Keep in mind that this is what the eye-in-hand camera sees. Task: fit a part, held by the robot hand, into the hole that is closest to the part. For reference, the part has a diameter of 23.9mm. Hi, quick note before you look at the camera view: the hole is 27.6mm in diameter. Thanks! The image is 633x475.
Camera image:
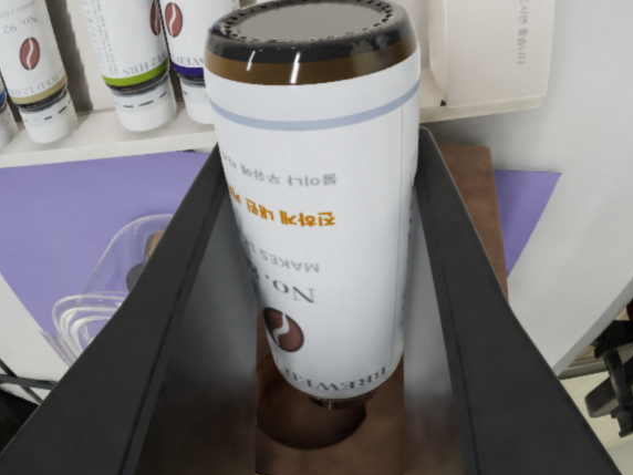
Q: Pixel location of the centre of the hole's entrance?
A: (308,392)
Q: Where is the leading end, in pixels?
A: (340,371)
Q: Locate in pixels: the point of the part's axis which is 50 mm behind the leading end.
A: (321,170)
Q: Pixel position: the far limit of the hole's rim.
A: (308,340)
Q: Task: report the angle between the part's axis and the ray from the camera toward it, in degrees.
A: 29.6 deg
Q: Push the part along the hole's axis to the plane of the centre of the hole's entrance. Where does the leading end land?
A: (339,391)
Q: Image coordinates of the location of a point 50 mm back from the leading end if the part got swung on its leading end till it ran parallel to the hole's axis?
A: (348,196)
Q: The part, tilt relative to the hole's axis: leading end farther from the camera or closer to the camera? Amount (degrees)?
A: closer, 6.1 deg
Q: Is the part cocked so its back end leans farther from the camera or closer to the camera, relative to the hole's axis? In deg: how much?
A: farther, 6.1 deg
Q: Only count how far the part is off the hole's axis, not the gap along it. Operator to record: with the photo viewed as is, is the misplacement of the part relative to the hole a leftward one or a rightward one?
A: Rightward
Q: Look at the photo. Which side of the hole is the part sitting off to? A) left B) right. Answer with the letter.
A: B
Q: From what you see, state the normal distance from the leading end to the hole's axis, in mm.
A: 6.8 mm
